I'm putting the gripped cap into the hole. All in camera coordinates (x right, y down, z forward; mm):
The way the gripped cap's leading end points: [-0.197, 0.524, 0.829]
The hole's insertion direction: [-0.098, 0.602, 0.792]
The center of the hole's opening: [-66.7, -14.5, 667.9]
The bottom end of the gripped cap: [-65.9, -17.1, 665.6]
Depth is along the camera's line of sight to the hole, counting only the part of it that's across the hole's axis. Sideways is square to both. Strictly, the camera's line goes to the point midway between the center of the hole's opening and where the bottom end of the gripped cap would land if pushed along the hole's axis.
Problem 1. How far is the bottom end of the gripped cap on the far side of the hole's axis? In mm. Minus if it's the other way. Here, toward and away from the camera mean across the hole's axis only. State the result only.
0.7
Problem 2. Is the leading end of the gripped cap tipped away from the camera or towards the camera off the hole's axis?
Away
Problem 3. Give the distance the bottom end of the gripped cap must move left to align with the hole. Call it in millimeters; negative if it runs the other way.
0.5
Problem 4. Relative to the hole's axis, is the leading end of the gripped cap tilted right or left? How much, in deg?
6 degrees left
